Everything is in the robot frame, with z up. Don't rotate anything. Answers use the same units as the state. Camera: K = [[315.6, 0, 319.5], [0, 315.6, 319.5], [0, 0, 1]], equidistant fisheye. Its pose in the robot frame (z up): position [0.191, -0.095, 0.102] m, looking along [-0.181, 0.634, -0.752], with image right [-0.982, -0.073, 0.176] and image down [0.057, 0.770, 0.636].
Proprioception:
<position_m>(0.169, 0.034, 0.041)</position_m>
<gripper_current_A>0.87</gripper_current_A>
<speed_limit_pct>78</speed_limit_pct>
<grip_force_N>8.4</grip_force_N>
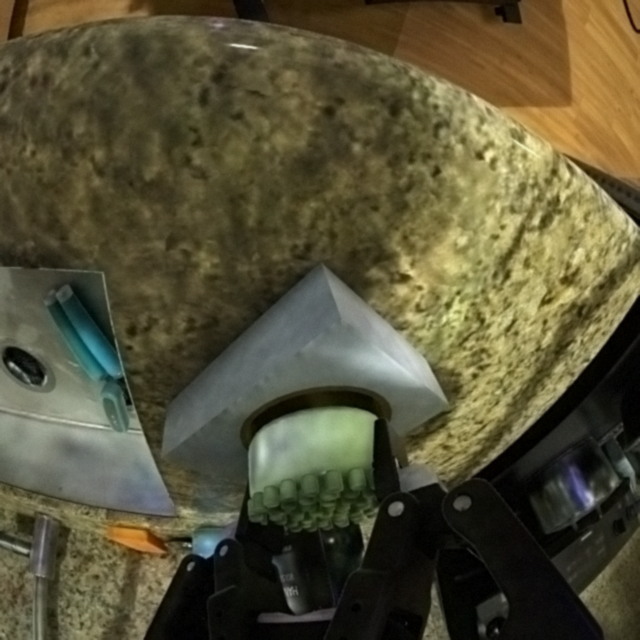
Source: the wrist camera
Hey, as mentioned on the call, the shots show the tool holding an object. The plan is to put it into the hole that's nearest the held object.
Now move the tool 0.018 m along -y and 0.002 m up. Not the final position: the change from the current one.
(0.000, -0.018, 0.002)
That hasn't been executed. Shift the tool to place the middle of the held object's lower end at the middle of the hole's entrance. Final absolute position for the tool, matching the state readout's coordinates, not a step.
(0.169, 0.031, 0.039)
